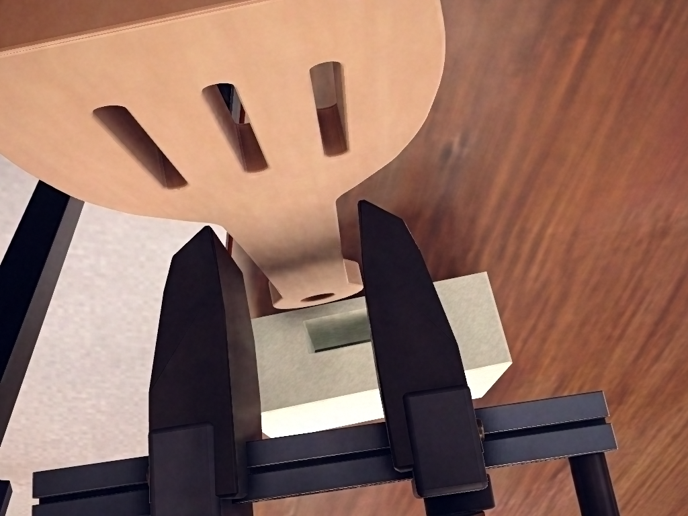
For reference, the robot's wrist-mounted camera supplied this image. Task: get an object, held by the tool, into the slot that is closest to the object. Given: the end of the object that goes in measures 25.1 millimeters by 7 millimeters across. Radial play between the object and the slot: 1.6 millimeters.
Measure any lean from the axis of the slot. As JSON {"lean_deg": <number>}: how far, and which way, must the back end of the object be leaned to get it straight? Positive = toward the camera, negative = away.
{"lean_deg": -9}

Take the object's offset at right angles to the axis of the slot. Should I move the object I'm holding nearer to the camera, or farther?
I should move it nearer.

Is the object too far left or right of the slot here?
left

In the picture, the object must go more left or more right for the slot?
More right

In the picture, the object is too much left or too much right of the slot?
Too much left

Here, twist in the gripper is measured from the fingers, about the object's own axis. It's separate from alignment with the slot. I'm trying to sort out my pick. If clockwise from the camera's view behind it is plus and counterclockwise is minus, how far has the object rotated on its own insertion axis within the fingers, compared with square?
-4°

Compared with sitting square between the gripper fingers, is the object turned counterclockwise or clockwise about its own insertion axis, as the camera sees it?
Counterclockwise

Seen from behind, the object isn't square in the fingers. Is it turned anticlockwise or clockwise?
anticlockwise
